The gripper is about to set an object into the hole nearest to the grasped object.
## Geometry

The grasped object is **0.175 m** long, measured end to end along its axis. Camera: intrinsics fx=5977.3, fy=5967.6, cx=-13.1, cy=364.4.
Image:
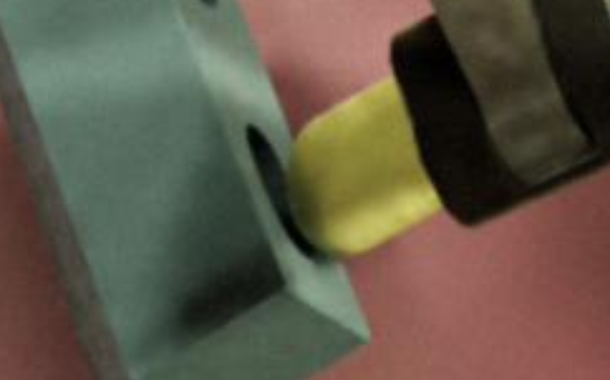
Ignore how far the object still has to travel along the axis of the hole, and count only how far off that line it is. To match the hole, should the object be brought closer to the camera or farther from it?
Farther

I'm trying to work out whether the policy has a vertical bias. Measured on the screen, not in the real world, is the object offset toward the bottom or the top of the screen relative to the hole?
Bottom

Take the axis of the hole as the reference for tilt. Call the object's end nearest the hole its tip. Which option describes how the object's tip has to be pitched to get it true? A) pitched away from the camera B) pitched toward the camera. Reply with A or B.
B

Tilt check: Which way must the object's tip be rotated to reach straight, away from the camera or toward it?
The tip must be rotated 6.2° toward the camera.

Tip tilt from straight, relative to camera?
6.2° away from the camera.

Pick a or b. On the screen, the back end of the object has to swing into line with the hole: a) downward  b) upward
b

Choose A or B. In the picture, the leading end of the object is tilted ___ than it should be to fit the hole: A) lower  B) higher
B

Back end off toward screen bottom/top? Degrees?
Toward screen bottom, 3.0°
